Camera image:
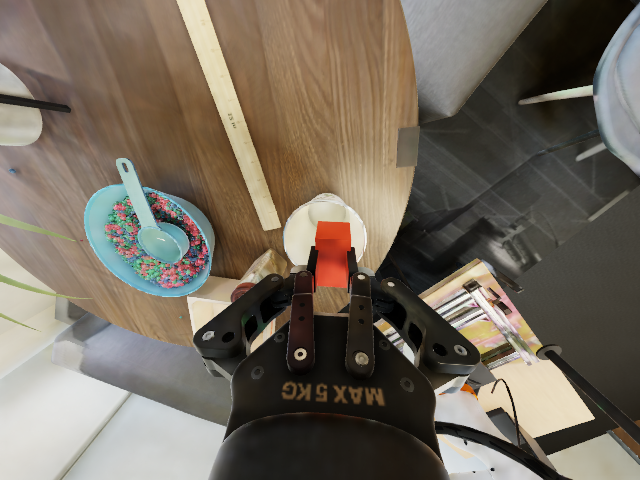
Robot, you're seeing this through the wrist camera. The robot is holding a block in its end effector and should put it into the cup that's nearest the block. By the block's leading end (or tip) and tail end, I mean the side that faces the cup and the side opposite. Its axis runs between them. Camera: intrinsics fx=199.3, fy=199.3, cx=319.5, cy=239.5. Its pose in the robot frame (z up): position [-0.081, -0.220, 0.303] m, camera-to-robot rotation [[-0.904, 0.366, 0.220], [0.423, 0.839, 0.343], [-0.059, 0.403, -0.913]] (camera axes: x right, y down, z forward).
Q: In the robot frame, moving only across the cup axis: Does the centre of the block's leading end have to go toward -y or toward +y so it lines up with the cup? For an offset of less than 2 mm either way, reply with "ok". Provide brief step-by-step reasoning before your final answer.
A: Move to the right ≈ -9.5 mm, along [-0.90, 0.44, 0.00]
Move further from the camera ≈ -0.5 mm, along [0.44, 0.90, 0.00]
y: -9.5 × 0.44 + -0.5 × 0.9 = -4.6 mm
Answer: -y
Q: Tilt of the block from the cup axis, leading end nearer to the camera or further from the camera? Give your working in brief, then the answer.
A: If it were straight, the block would be seen about 26° from end-on
It's seen about 37° from end-on
Its tail end leans 37 - 26 = 11° further from the camera, so its leading end points nearer to the camera
Answer: nearer
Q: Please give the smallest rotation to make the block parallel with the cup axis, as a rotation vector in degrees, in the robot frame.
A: [10, -6, 0]
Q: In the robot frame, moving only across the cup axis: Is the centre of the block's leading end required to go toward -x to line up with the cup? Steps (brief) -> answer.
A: Move to the right ≈ -9.5 mm, along [-0.90, 0.44, 0.00]
Move further from the camera ≈ -0.5 mm, along [0.44, 0.90, 0.00]
x: -9.5 × -0.9 + -0.5 × 0.44 = 8.3 mm
Answer: no
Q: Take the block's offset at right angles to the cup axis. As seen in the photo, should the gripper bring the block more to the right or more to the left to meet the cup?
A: It should bring it more to the left.
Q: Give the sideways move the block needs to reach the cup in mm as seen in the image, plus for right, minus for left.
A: -9.5 mm
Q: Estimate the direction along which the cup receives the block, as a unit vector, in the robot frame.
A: [0.00, 0.00, -1.00]
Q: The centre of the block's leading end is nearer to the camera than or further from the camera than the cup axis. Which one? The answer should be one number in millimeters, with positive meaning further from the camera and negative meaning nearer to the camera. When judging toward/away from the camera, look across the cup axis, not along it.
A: 0.5
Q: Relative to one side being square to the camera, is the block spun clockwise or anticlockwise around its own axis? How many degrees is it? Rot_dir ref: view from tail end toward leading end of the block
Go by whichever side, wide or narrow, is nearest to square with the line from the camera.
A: 1 degree anticlockwise
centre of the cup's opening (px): (324, 241)
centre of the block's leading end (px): (333, 246)
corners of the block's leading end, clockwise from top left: (317, 220), (350, 221), (346, 267), (319, 266)
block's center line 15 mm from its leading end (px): (333, 255)
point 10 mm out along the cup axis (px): (323, 245)
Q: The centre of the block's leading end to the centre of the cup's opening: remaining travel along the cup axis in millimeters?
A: Hard to tell at this size: roughly 0 to 18 mm. A closer look would help.
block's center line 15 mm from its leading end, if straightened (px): (333, 252)
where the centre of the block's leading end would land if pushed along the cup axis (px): (333, 242)
